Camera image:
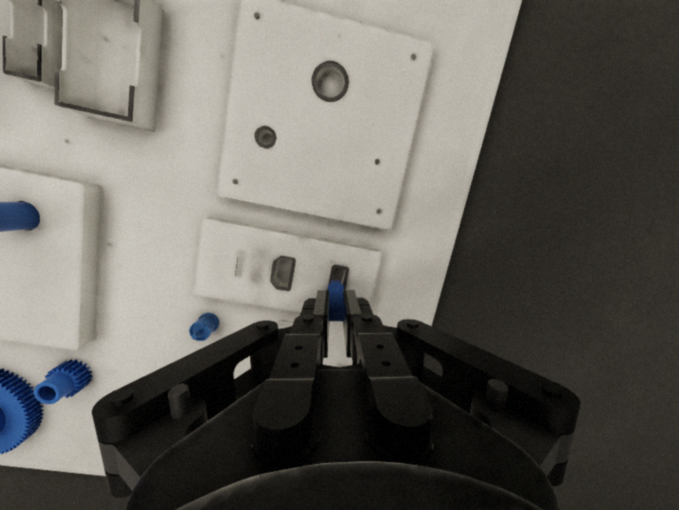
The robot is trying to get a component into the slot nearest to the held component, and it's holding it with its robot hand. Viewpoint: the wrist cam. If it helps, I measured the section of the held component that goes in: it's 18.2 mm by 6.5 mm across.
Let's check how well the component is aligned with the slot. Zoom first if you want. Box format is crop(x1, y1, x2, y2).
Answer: crop(300, 250, 400, 350)
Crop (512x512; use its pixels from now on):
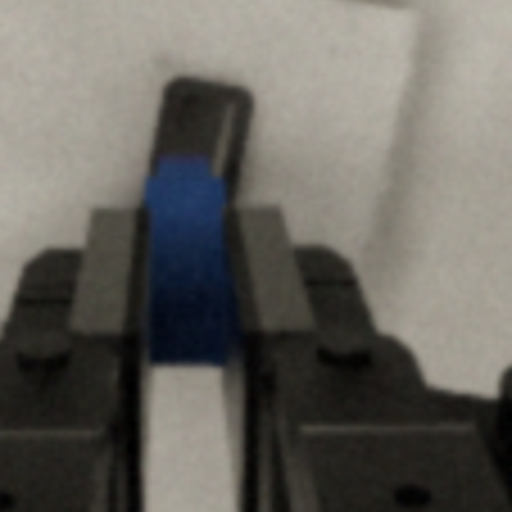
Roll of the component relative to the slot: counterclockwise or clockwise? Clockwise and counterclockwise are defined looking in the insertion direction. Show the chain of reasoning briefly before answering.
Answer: Across its leading end, its midline runs from (157, 220) to (208, 219)
Matched to the slot, that would run from (158, 215) to (207, 224)
So it's rolled about 11° counterclockwise
So: Counterclockwise
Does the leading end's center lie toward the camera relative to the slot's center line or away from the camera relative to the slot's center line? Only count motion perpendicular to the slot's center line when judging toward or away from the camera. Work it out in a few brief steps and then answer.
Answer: Leading end at (183, 219), slot at (194, 169)
Gap along the axis ≈ 3.7 mm
Pushed straight in, it lands at (181, 210)
Its miss has a component of 38.8 px away from the camera
Scale that way ≈ 7.38 px/mm
Offset = 38.8 / 7.38 = 5.3 mm
So: Away
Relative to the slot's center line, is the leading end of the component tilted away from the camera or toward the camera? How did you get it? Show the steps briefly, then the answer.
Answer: If it were straight, the component would be seen about 19° from end-on
It's seen about 26° from end-on
Its tail end leans 26 - 19 = 7° away from the camera, so its leading end points toward the camera
So: Toward
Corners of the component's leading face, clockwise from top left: (158, 154), (209, 154), (207, 283), (157, 283)
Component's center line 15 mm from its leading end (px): (185, 276)
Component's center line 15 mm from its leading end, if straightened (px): (188, 261)
